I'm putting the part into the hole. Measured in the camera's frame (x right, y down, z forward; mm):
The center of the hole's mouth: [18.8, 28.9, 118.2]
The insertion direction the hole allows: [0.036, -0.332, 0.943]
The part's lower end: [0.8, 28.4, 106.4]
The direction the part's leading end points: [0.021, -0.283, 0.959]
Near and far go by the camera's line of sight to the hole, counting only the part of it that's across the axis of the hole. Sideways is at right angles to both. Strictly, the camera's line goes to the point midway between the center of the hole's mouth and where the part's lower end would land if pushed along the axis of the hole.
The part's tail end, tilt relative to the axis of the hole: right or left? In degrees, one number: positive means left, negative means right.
-1

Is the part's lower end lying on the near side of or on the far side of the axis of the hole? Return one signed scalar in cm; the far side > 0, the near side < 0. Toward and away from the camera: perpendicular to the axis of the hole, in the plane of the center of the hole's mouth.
-0.61

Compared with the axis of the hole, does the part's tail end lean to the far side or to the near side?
Near side

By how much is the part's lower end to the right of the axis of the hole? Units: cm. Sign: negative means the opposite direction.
-1.71
